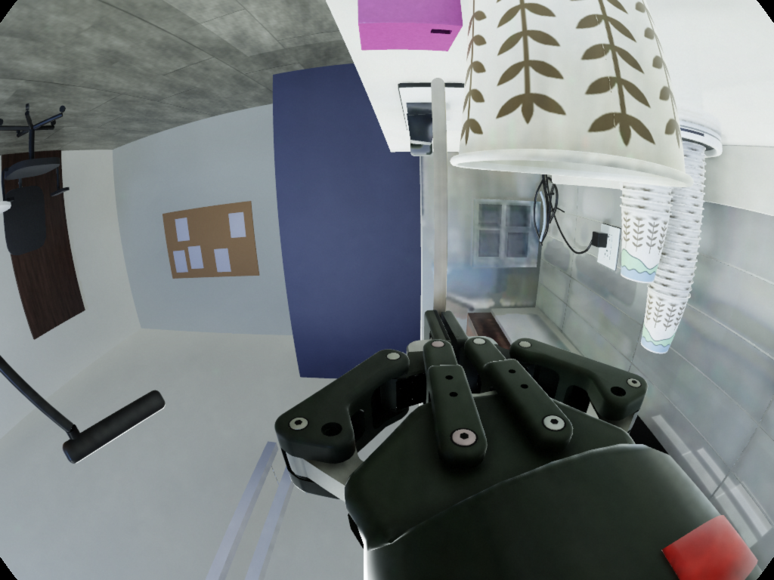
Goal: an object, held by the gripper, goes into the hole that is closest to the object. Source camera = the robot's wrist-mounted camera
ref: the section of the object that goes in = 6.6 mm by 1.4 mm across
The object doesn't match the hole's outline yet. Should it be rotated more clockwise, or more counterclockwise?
It should be rotated more clockwise.
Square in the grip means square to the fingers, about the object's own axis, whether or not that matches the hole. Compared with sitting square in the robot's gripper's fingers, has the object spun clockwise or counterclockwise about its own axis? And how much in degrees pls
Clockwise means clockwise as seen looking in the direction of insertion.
Unclear from this view: probably between 8° counterclockwise and 42° counterclockwise. A closer look or another angle would help.
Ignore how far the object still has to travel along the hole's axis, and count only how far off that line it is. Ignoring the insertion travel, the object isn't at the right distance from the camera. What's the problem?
It's too far from the camera.
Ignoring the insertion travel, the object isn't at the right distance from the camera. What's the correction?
Bring it closer to the camera.
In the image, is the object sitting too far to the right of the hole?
No
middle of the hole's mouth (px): (441, 31)
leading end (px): (437, 78)
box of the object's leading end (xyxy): [431, 77, 443, 78]
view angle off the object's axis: 72°
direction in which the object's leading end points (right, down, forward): [-0.03, -0.94, -0.33]
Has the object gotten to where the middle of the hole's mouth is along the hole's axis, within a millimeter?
no
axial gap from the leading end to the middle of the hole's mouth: 25.5 mm
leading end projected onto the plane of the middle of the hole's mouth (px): (434, 33)
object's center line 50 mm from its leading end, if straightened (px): (440, 177)
